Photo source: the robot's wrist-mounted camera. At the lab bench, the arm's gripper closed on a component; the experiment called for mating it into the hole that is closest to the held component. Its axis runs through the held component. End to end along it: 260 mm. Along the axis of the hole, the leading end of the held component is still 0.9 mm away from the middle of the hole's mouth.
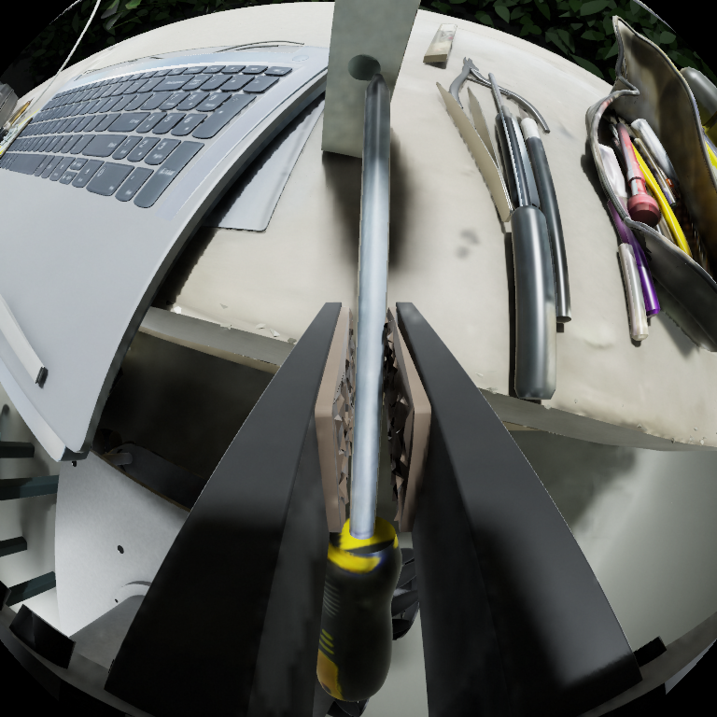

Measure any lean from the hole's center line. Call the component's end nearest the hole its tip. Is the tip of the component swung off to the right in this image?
No.
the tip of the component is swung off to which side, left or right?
left
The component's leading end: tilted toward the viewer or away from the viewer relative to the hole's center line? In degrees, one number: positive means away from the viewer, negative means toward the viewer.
-15
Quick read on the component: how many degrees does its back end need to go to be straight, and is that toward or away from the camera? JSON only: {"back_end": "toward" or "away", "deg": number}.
{"back_end": "toward", "deg": 15}
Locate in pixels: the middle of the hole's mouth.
(364, 68)
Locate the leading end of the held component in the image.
(378, 74)
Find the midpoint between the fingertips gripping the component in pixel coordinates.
(368, 352)
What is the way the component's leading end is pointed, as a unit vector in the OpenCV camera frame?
[0.04, -0.99, -0.11]
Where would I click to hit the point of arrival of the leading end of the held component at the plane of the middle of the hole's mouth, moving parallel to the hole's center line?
(378, 73)
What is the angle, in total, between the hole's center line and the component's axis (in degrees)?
20
